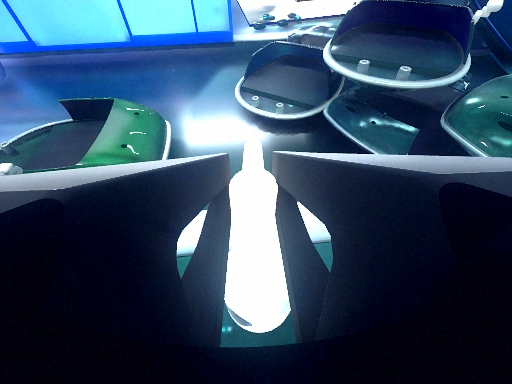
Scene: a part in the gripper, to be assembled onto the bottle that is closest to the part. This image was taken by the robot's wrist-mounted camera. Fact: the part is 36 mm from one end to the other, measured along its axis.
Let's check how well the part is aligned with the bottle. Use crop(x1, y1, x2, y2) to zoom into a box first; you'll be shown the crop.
crop(180, 110, 360, 290)
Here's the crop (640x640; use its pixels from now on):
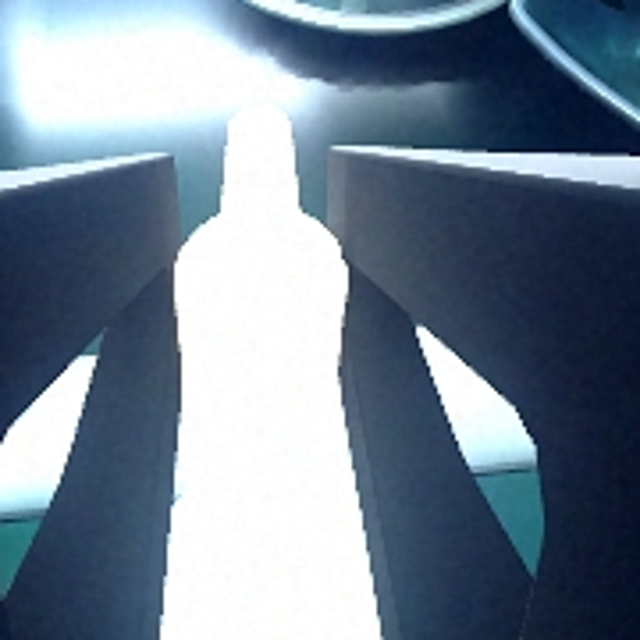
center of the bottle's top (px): [290, 509]
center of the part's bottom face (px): [261, 378]
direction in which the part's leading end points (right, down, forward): [0.02, 0.64, 0.76]
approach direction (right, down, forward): [0.01, 0.63, 0.77]
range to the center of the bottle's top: 11.3 cm
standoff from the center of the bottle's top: 25.5 mm
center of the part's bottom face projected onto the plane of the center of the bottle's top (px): [264, 484]
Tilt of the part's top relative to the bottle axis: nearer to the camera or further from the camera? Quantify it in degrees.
further, 1 deg
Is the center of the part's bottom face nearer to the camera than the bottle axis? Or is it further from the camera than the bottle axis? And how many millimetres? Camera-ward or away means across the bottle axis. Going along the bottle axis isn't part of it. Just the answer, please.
further, 3.6 mm
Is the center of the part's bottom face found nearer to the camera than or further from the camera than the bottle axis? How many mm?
further, 3.6 mm
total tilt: 1 deg
